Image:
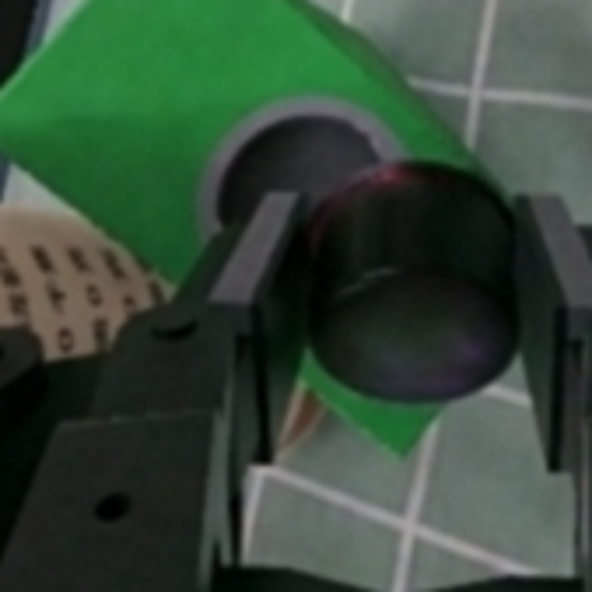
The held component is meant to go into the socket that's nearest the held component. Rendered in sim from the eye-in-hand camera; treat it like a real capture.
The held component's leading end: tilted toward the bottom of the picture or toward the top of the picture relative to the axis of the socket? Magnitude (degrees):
Up, 31.7 degrees
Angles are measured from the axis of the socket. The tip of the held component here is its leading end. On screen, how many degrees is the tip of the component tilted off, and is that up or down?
31.7°, up
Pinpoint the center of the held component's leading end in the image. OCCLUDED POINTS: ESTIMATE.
(412, 237)
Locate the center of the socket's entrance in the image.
(311, 207)
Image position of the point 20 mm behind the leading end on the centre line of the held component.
(413, 343)
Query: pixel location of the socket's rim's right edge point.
(401, 202)
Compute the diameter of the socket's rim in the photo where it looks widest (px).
189 px
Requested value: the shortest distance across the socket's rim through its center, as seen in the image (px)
180 px
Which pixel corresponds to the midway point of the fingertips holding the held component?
(412, 266)
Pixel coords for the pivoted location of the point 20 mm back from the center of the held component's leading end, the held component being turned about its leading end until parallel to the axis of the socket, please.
(451, 274)
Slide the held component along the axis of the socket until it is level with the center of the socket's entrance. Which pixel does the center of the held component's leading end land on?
(375, 202)
